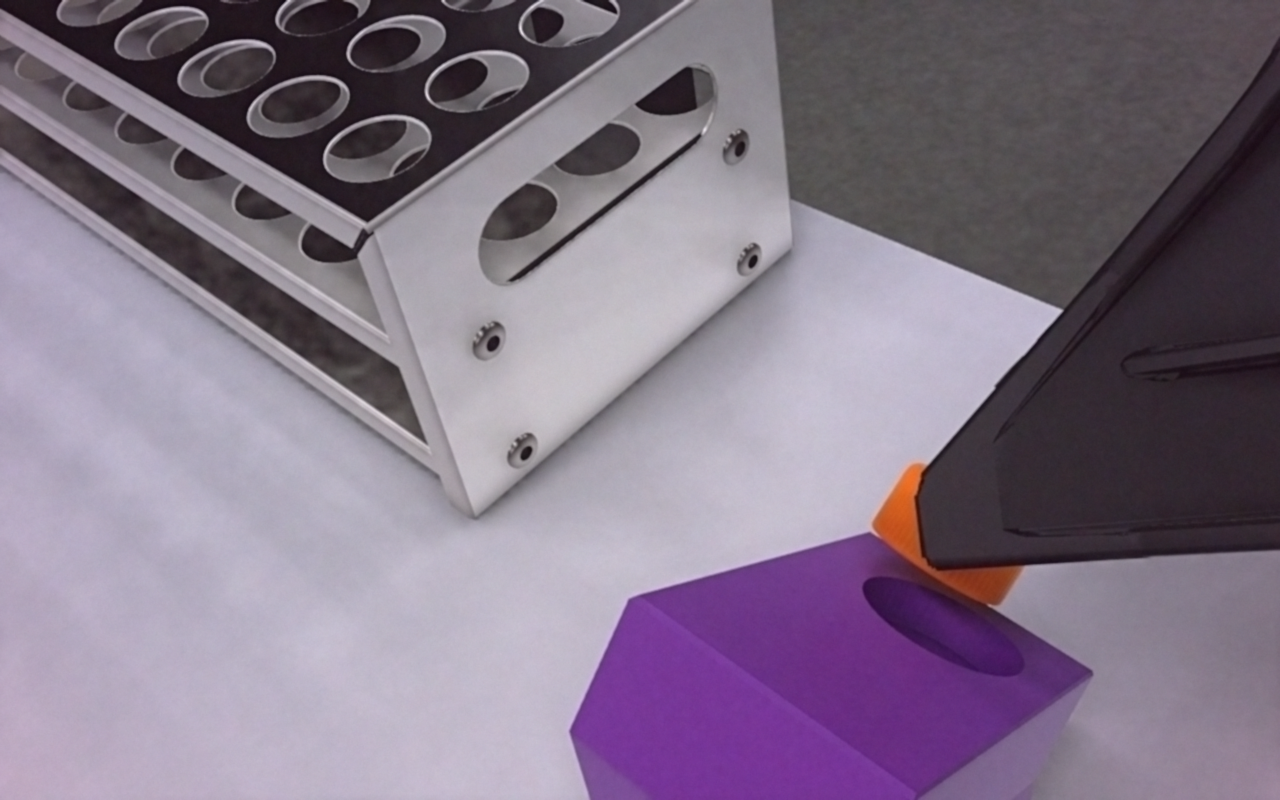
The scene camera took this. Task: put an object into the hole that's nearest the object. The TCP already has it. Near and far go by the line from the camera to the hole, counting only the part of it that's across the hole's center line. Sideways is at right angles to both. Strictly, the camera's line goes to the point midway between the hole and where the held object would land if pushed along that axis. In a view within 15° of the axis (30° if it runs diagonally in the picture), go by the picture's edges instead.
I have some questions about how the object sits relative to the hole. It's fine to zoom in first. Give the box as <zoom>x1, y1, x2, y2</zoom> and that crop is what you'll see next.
<zoom>810, 390, 1130, 710</zoom>
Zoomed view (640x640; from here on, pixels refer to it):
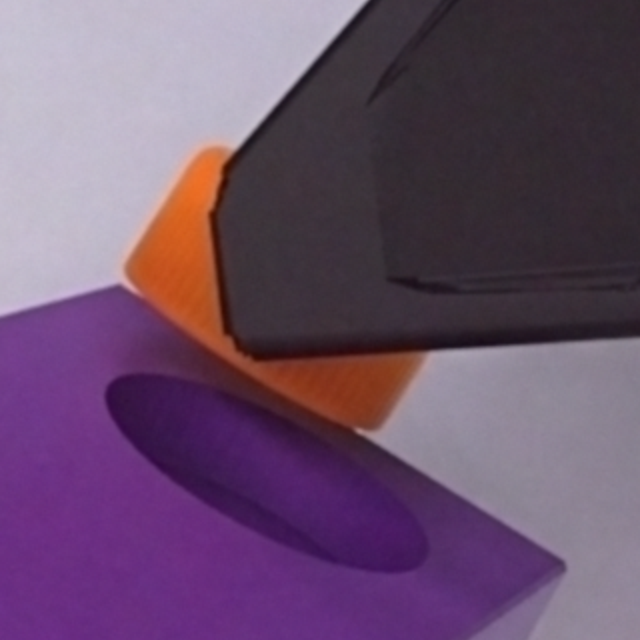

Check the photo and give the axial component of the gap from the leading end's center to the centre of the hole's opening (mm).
4.1

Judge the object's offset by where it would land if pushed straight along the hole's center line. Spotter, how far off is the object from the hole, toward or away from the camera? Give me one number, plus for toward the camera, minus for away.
-9.6 mm

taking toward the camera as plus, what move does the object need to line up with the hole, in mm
+9.6 mm

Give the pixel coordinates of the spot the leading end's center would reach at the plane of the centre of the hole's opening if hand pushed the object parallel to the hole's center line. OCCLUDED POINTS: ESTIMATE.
[224, 397]

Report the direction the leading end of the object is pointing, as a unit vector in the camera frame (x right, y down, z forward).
[-0.50, 0.85, 0.16]

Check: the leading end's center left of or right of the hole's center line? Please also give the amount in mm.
4.7 mm left

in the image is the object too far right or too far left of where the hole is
too far left

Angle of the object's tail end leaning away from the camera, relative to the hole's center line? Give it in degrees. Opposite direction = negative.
8

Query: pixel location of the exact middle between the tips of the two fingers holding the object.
[237, 154]

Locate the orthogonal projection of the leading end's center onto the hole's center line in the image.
[293, 417]

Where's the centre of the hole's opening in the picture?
[266, 468]
